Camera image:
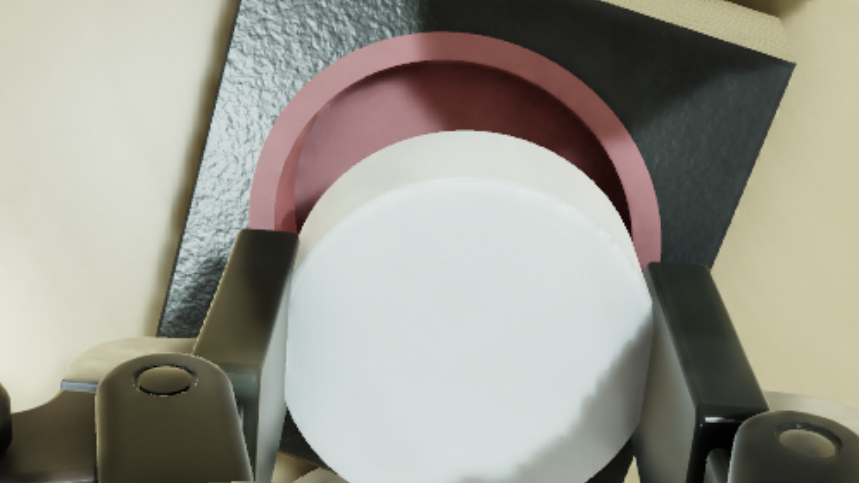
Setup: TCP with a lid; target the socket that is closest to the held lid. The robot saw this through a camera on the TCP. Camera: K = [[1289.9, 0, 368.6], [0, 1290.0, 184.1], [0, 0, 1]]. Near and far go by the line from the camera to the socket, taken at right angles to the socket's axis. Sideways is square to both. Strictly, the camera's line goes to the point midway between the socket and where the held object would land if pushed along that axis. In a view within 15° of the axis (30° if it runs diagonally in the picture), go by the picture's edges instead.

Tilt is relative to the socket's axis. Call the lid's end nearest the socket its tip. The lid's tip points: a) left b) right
a
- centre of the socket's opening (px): [447, 238]
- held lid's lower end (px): [462, 296]
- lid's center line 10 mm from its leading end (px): [464, 331]
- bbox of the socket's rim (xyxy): [274, 59, 632, 401]
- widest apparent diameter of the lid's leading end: 351 px
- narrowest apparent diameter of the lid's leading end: 316 px
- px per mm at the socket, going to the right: 7.3
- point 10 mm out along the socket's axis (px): [434, 263]
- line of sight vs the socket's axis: 22.1°
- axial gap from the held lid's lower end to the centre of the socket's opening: 15.9 mm
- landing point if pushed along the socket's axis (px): [481, 252]
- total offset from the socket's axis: 5.0 mm
